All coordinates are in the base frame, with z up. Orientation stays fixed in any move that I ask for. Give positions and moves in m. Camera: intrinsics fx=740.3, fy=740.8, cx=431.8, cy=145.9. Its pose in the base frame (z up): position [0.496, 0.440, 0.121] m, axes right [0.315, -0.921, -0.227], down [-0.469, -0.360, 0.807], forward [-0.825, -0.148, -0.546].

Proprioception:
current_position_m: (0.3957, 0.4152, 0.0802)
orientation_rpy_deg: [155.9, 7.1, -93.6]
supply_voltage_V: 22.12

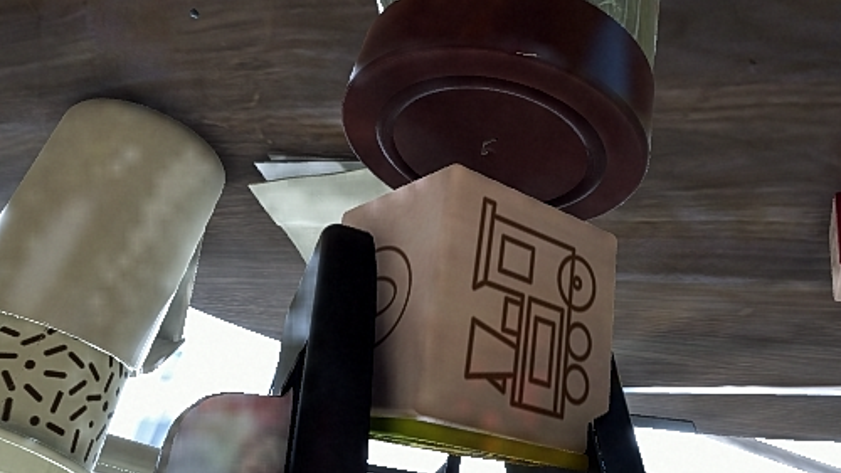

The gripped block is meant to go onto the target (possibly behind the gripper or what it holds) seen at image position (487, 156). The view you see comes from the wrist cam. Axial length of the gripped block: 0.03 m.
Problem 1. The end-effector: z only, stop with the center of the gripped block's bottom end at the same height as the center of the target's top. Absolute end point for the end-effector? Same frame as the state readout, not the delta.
(0.3957, 0.4152, 0.0707)
